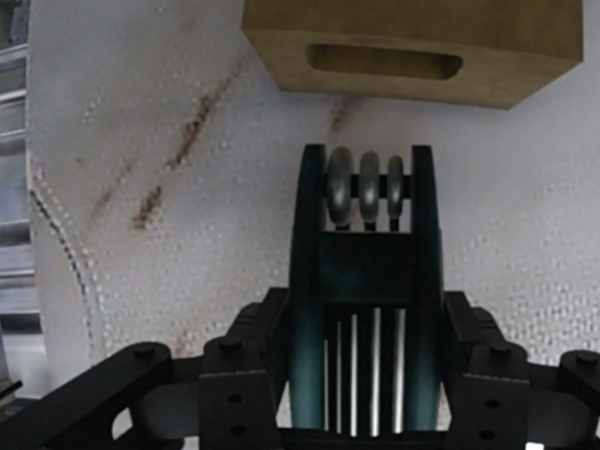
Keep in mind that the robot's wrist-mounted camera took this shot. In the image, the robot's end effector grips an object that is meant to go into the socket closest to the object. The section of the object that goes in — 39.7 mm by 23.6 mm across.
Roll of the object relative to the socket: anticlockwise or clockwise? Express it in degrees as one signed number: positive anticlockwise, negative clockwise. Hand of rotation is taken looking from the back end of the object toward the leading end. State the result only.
+3.5
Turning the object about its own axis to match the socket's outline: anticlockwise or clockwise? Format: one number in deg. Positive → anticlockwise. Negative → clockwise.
-3.5
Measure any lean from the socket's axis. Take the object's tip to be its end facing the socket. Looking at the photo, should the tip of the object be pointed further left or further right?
It should be pointed further right.
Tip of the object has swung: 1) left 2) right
1
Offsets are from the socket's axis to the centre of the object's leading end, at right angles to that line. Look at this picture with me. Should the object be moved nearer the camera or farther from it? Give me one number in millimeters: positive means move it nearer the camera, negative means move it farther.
-9.3 mm
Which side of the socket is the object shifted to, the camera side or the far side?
The camera side, 9.3 mm.
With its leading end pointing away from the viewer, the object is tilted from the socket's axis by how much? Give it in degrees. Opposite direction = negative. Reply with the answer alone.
-0.4
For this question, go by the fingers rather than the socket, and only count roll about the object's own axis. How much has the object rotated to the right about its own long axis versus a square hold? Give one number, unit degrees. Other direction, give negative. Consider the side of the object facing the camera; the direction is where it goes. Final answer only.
-2.0
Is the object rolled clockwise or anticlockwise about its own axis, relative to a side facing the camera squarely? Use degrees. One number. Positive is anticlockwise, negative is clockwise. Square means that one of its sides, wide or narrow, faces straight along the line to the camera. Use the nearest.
+2.4
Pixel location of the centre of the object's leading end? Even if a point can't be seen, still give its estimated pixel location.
(368, 144)
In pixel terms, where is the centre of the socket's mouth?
(383, 62)
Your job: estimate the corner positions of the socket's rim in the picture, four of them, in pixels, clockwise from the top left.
(300, 42), (469, 56), (450, 81), (310, 70)
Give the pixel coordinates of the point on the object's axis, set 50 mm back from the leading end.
(365, 327)
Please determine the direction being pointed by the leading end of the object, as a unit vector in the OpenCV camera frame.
[0.02, -1.00, -0.03]
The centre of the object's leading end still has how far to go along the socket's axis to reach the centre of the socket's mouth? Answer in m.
0.0259 m
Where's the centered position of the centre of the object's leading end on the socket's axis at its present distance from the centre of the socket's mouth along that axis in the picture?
(376, 149)
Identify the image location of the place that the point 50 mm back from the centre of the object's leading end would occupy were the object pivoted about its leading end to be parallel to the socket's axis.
(355, 326)
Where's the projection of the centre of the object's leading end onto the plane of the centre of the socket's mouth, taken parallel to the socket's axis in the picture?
(375, 53)
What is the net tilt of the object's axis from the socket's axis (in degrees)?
3.3°
